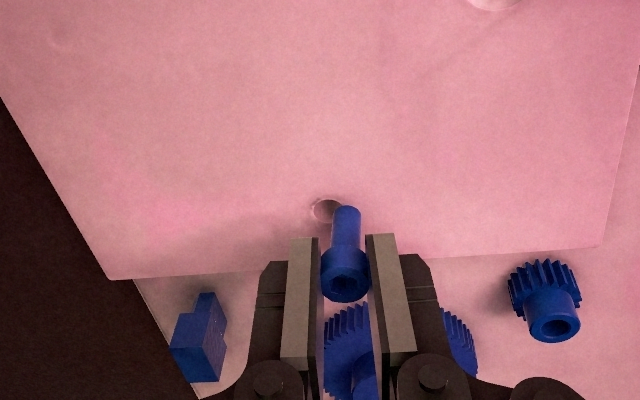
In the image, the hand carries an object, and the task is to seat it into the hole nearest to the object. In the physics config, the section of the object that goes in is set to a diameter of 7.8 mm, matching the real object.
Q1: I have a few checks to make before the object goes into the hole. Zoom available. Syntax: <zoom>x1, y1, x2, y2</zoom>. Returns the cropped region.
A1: <zoom>270, 150, 430, 310</zoom>
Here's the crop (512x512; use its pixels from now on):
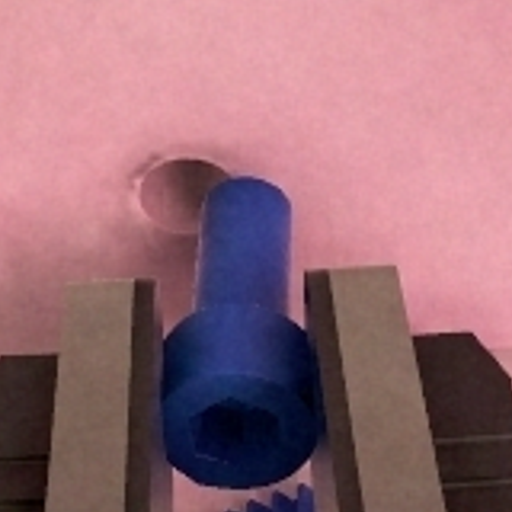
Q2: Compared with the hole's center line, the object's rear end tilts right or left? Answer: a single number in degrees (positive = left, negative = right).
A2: 0
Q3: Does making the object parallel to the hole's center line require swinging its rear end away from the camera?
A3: yes
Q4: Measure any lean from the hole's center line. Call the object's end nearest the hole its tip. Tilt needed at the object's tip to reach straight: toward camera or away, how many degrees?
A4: Toward, 3°
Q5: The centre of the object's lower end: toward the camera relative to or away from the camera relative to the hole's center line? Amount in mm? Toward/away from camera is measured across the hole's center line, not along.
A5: toward, 0.3 mm
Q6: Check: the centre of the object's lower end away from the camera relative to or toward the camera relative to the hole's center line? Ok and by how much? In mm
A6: toward, 0.3 mm
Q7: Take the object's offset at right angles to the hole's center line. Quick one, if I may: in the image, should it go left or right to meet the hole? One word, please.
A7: left
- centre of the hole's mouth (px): (188, 198)
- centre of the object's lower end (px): (246, 209)
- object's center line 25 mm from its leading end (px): (236, 418)
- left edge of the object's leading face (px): (201, 206)
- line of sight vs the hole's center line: 41°
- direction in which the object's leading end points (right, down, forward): [0.07, -0.60, 0.80]
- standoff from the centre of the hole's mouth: 1.4 mm
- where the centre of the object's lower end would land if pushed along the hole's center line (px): (247, 198)
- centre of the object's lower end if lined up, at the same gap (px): (187, 209)
